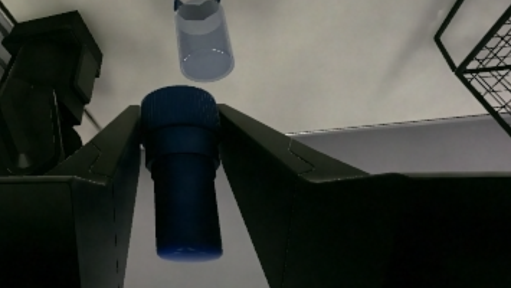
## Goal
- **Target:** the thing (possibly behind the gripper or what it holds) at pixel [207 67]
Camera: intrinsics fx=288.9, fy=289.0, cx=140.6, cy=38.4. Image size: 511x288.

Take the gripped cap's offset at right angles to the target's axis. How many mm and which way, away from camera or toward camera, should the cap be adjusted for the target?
6.9 mm toward the camera.
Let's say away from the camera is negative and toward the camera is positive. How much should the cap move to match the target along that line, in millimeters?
+6.9 mm
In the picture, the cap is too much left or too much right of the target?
Too much left
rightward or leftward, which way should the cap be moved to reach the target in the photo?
rightward
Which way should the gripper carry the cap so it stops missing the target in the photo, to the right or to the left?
It should carry it to the right.
